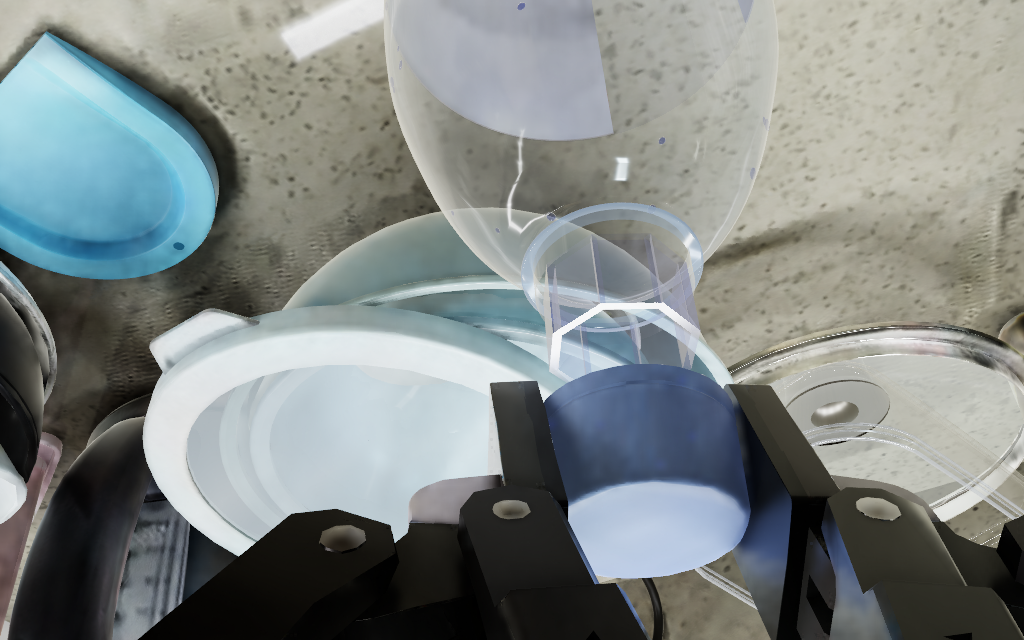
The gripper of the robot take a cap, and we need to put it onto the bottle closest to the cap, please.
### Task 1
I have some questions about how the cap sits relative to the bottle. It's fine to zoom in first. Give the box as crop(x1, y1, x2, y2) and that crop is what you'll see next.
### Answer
crop(300, 170, 720, 590)
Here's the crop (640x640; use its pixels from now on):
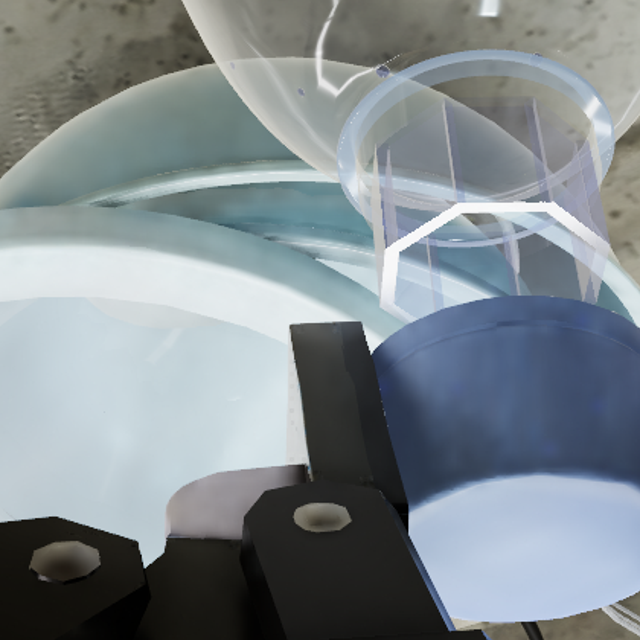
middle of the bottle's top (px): (493, 276)
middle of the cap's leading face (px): (507, 385)
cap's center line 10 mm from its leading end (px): (517, 473)
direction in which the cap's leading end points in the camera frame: [-0.03, -0.77, 0.63]
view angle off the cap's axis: 56 deg
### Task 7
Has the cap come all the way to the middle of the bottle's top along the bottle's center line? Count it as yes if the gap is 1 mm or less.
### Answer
no
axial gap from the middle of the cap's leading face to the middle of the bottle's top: 13.9 mm
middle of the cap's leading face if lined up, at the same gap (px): (509, 385)
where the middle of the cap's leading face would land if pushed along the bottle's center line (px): (491, 276)
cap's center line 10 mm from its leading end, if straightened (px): (520, 472)
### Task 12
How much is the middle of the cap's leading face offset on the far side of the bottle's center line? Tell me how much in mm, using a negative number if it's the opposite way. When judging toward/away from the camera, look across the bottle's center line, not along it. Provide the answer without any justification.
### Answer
0.0
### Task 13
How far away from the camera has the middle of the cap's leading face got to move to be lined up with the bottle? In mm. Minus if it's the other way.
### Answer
0.0
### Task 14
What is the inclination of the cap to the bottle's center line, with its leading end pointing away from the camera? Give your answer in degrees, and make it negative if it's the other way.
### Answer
-1
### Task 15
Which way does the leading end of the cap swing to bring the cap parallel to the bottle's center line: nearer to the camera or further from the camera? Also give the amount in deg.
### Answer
1 deg further
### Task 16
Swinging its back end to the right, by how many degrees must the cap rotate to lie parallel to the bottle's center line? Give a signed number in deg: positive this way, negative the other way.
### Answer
+1
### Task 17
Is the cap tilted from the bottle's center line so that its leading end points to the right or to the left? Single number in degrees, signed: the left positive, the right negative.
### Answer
-1
